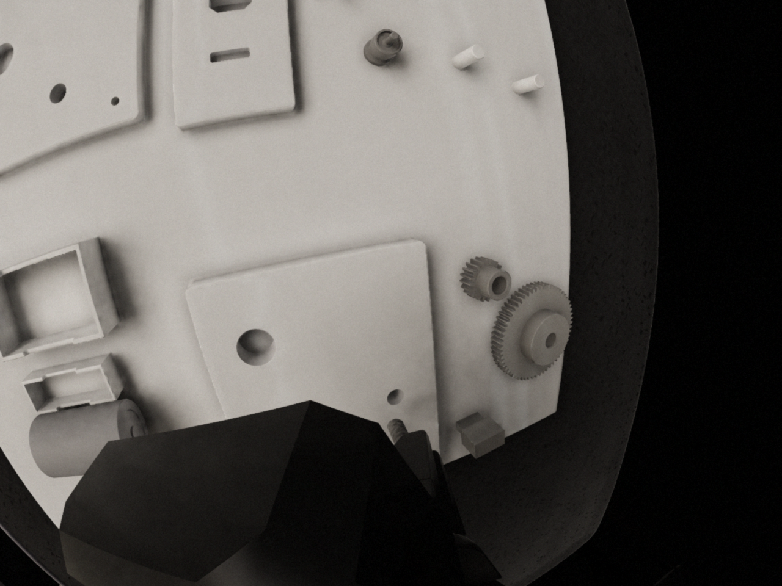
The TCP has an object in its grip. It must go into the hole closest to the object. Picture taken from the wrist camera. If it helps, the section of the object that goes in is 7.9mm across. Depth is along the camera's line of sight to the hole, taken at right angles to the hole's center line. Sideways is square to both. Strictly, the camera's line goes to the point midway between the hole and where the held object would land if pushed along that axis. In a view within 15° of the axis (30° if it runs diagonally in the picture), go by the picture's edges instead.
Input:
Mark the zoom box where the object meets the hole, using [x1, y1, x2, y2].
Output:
[360, 360, 460, 460]
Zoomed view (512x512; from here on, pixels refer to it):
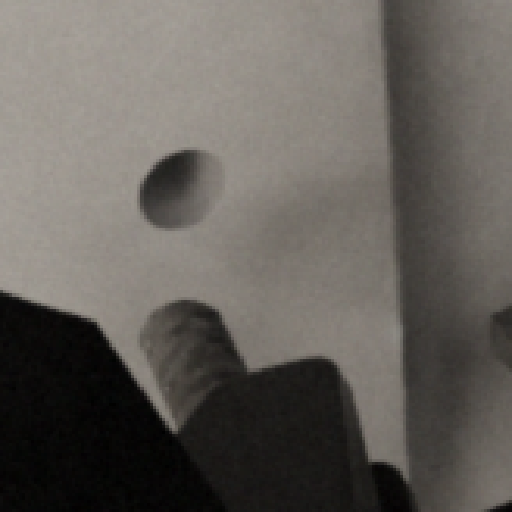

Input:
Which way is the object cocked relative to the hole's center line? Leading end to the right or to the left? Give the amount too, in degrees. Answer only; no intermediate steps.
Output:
6° right

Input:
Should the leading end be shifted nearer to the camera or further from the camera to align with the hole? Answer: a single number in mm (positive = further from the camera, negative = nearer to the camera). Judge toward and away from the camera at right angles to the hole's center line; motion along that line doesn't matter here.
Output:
-3.7

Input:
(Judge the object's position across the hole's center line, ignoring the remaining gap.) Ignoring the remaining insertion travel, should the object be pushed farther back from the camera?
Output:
No.
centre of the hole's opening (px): [184, 190]
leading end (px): [180, 330]
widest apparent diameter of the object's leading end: 85 px
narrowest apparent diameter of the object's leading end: 62 px
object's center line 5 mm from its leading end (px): [195, 362]
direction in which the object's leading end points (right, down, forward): [-0.27, -0.29, 0.92]
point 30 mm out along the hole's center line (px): [315, 362]

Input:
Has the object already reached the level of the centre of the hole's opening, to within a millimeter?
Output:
no
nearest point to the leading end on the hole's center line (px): [234, 257]
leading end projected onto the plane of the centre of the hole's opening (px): [133, 260]
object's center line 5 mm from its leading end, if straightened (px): [200, 360]
